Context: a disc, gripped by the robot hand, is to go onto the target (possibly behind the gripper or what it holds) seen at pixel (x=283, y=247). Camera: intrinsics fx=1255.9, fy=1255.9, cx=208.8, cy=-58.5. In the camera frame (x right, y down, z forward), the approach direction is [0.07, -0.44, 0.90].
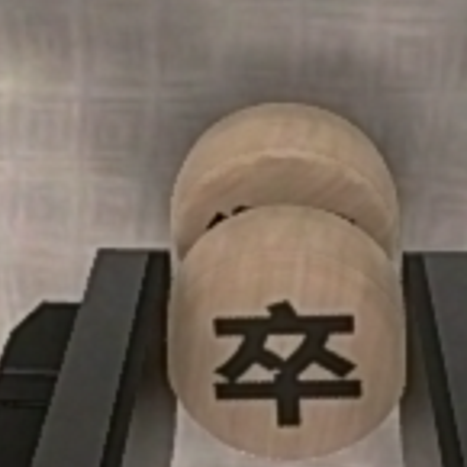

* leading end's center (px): (287, 300)
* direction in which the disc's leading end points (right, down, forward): [0.07, -0.30, 0.95]
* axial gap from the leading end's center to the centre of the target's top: 4 mm
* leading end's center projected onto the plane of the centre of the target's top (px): (287, 271)
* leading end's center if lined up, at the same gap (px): (282, 276)
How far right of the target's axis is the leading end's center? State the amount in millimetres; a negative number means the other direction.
0
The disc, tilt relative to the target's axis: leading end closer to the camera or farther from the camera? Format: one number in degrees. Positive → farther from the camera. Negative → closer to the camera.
8.6
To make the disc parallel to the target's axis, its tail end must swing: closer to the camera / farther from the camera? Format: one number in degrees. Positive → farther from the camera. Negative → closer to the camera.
8.6
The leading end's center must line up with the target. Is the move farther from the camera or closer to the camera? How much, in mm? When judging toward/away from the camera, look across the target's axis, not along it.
closer, 3 mm
